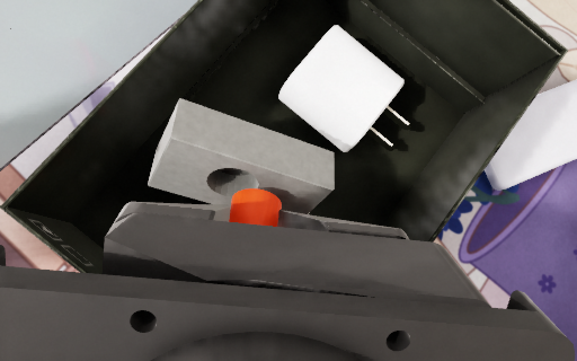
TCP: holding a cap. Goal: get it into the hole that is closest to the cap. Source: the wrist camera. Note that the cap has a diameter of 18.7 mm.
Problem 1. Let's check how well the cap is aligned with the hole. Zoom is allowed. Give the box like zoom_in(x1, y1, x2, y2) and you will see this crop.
zoom_in(160, 100, 340, 280)
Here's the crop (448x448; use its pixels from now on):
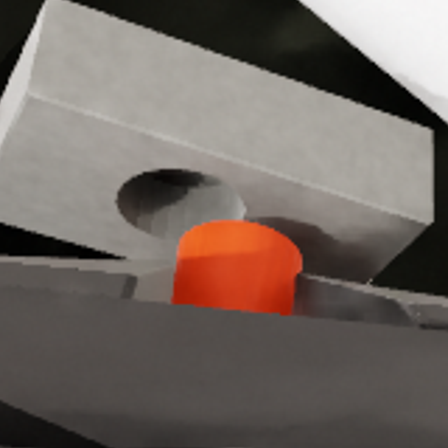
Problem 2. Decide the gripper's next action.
Swing the cap's back end 3 degrees right, pivoting on its leading end. Move the cap 9.6 mm left and 2.7 mm to the near side. Then guide it straight in.
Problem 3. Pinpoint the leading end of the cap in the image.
(240, 256)
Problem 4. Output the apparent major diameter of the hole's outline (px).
129
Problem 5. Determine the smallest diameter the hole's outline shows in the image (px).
72
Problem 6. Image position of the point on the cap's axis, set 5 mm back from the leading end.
(235, 284)
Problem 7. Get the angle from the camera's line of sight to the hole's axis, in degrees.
57
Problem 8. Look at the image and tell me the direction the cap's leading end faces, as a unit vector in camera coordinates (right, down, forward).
[0.10, -0.81, 0.57]
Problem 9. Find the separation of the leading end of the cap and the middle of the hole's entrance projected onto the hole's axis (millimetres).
5.7
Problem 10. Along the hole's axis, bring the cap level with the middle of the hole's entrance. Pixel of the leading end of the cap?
(243, 223)
